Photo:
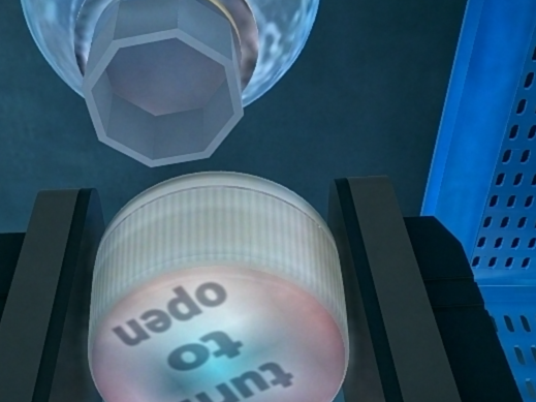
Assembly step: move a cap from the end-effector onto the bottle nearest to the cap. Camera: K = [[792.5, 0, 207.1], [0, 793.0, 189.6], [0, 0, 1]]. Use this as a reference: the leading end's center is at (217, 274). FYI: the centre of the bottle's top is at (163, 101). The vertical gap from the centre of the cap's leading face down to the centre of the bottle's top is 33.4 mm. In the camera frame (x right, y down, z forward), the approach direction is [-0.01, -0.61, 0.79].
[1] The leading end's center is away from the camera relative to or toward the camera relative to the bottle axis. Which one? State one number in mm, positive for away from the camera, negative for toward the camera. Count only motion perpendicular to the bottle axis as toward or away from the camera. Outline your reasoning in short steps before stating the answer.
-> Leading end at (217, 274), bottle at (163, 101)
Gap along the axis ≈ 33.4 mm
Pushed straight on, it lands at (212, 129)
Its miss has a component of 27.1 px away from the camera
Scale that way ≈ 5.33 px/mm
Offset = 27.1 / 5.33 = 5.1 mm
So: 5.1
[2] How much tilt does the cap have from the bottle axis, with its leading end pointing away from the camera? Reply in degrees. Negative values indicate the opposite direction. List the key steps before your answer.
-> If it were straight, the cap would be seen about 44° from end-on
It's seen about 38° from end-on
Its rear end leans 44 - 38 = 6° toward the camera, so its leading end points away from the camera
So: 6
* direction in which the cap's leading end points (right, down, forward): [0.01, -0.53, 0.85]
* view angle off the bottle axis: 32 degrees
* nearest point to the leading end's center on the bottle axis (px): (155, 243)
